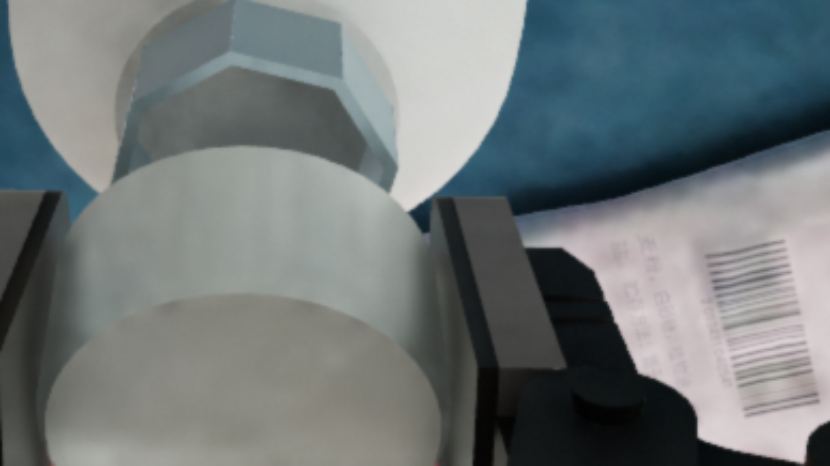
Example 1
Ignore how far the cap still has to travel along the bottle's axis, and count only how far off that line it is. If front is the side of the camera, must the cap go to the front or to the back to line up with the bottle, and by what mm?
To the front, 1.7 mm.

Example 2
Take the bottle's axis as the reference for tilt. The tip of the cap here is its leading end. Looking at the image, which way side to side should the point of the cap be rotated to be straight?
Right

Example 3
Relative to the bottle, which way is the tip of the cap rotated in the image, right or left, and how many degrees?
Left, 2 degrees

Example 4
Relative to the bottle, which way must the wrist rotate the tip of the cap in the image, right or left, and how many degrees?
Right, 2 degrees

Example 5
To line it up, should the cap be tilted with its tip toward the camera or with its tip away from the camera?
Tilt it 11° with its tip away from the camera.

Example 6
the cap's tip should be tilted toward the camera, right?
no

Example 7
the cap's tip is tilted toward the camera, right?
yes
